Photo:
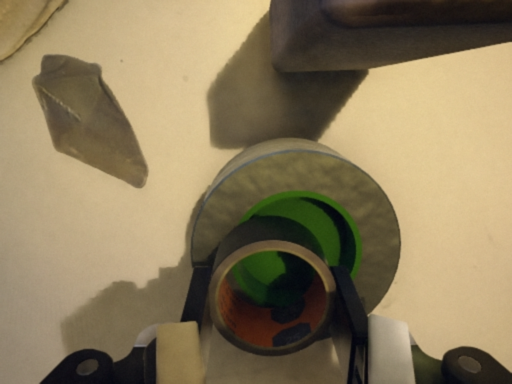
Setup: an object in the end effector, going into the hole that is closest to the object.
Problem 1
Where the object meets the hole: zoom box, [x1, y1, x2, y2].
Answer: [90, 114, 360, 384]
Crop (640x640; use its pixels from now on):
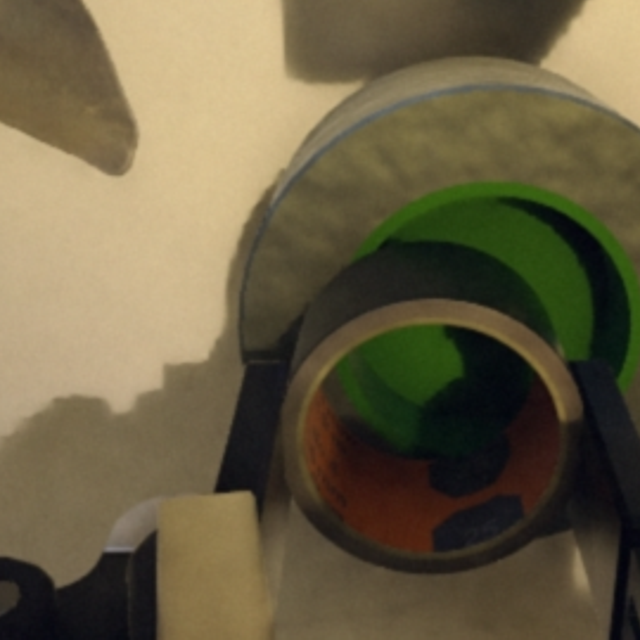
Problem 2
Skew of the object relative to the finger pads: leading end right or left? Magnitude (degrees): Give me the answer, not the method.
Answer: 1° right
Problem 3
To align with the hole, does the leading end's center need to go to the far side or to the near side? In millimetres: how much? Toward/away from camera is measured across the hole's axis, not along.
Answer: 2.2 mm to the near side
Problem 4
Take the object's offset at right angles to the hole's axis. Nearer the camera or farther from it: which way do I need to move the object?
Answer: Nearer the camera.
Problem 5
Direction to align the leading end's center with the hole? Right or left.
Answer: Right
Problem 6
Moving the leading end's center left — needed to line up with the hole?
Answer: No
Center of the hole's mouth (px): [488, 333]
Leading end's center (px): [426, 364]
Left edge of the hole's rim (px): [347, 358]
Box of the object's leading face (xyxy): [296, 239, 556, 478]
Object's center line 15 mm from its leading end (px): [430, 407]
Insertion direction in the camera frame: [-0.01, -0.26, 0.96]
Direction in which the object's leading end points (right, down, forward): [0.00, -0.26, 0.96]
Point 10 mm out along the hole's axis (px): [495, 359]
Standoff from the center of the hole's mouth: 3.1 mm
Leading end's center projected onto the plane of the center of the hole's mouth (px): [426, 356]
